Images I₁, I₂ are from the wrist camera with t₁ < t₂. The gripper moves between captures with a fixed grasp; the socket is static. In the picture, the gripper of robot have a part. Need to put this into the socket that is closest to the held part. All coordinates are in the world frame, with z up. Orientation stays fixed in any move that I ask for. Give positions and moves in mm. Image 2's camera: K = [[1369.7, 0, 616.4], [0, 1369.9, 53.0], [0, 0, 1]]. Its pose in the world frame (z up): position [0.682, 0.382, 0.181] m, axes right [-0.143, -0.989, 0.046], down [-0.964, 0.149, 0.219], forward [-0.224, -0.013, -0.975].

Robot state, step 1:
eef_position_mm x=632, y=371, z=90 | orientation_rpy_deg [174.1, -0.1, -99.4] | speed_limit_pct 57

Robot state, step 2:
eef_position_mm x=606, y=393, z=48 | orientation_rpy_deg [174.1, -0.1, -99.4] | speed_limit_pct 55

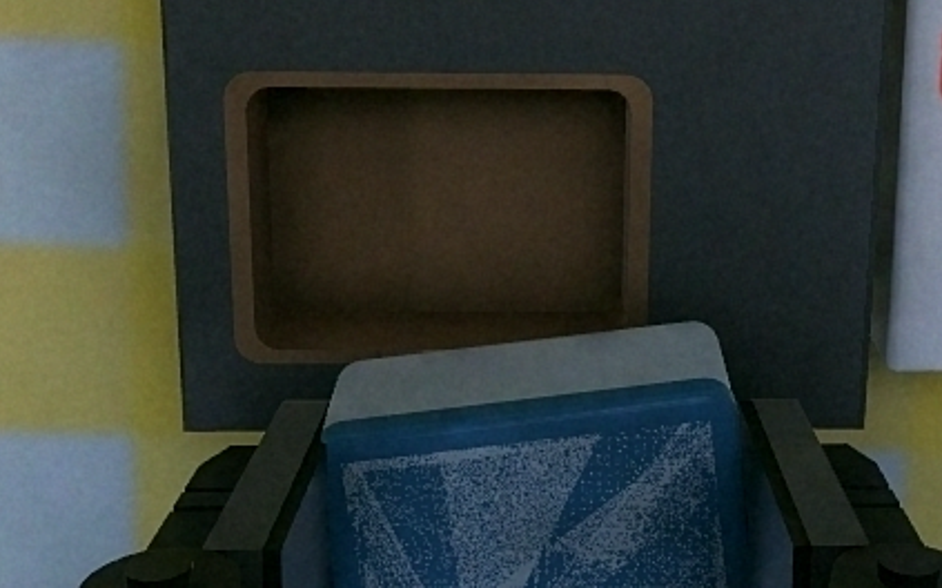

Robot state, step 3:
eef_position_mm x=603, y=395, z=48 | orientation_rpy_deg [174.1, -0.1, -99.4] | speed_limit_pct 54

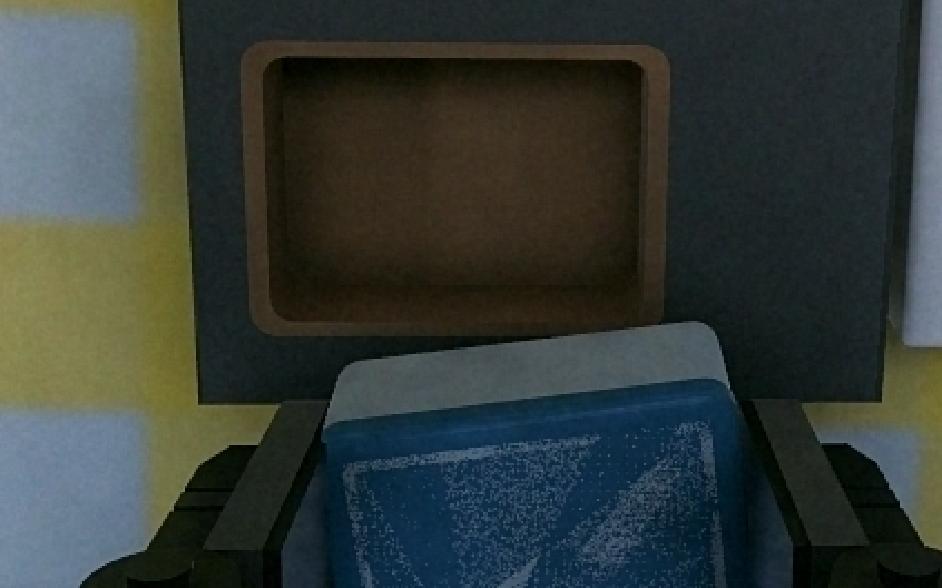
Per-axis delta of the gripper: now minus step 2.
x=-3, y=2, z=0
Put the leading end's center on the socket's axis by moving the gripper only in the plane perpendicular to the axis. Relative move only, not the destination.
x=31, y=5, z=0
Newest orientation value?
[174.1, -0.1, -99.4]
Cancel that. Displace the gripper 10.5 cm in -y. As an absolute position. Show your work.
Now at x=603, y=395, z=48
Move by x=0, y=-105, z=0
x: 603 + 0 = 603
y: 395 - 105 = 290
z: 48 + 0 = 48
Final answer: x=603, y=290, z=48
